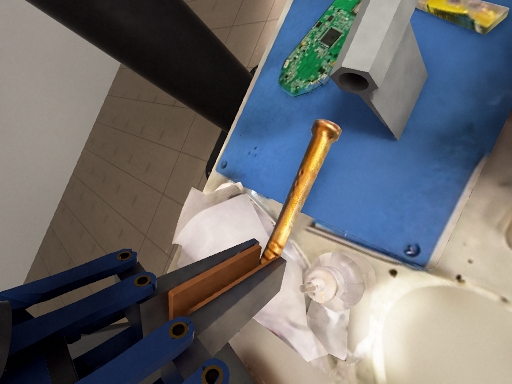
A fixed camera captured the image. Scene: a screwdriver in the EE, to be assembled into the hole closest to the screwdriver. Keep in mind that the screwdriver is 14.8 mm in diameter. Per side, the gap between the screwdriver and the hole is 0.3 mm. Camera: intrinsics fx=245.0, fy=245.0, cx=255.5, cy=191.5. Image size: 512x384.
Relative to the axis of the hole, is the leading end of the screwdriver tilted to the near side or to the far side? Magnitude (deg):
Near side, 7°
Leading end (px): (328, 123)
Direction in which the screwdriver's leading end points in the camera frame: [0.38, -0.92, -0.13]
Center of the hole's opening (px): (353, 82)

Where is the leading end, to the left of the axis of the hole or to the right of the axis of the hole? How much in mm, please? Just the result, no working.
Left, 2.8 mm

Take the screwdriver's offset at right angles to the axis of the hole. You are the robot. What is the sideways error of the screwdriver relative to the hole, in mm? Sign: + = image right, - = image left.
-2.8 mm
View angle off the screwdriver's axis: 77°
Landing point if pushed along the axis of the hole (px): (348, 80)

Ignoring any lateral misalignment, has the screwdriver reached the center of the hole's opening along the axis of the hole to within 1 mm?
No
